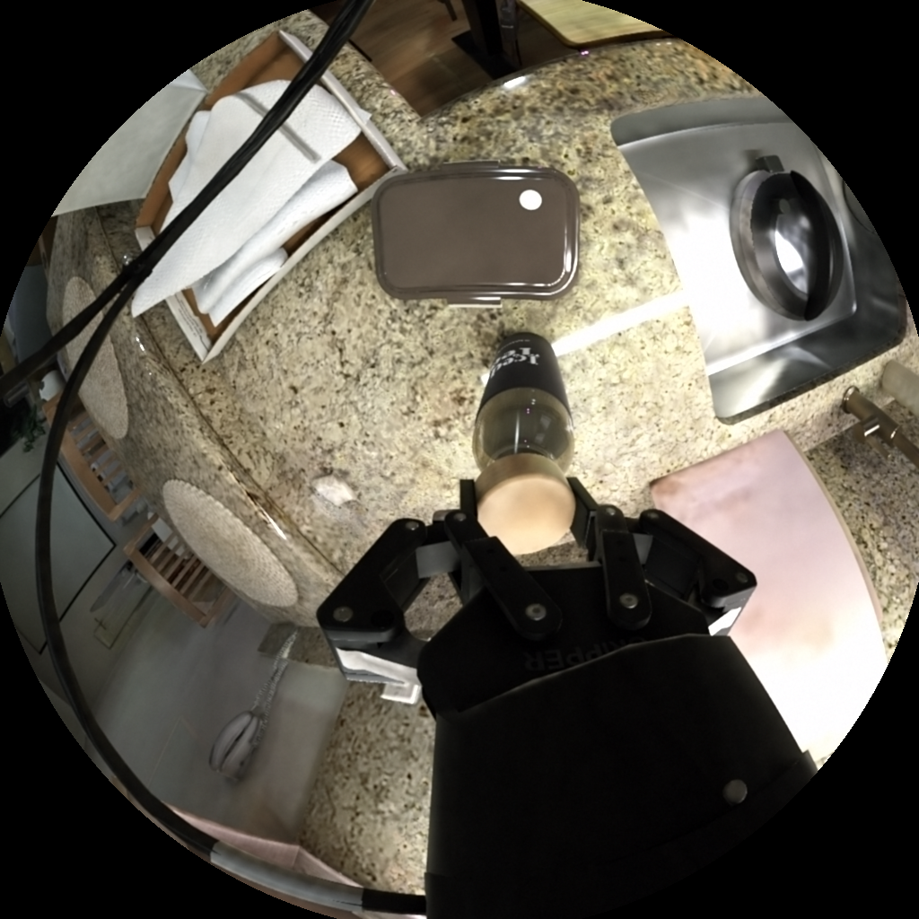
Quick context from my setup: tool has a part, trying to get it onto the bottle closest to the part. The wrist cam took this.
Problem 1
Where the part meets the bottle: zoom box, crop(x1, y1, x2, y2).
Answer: crop(430, 390, 610, 570)
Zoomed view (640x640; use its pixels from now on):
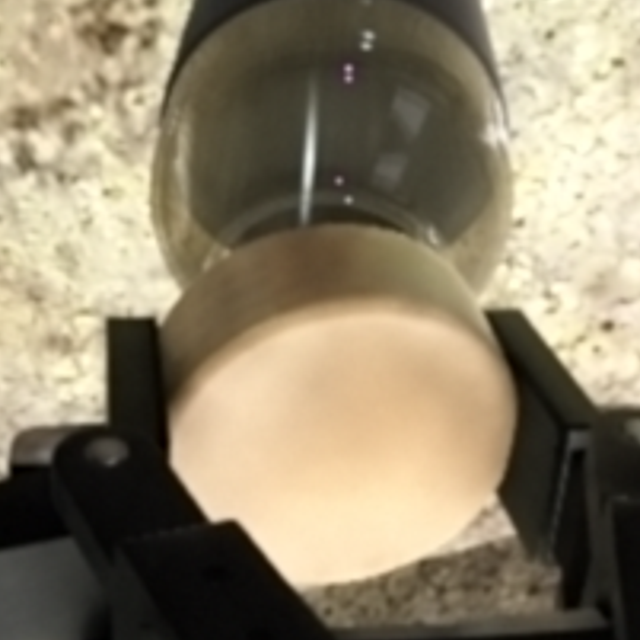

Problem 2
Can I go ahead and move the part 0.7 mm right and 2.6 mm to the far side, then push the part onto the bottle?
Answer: No. Swing the part's rear end 11 deg left and 4 deg to the far side, pivoting on its leading end. Then make that move, and push it straight on.

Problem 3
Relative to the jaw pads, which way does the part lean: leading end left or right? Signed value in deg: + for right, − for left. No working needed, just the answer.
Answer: 0
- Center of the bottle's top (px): (325, 301)
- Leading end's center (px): (317, 366)
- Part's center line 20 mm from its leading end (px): (340, 455)
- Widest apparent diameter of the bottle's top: 253 px
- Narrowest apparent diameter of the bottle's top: 202 px
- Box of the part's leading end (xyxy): [147, 218, 480, 492]
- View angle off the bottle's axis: 37 deg
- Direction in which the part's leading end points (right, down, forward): [-0.01, -0.51, 0.86]
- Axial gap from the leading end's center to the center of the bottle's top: 19.2 mm
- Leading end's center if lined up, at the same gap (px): (320, 380)
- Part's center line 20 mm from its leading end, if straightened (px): (310, 463)
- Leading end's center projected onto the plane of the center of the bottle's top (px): (322, 288)
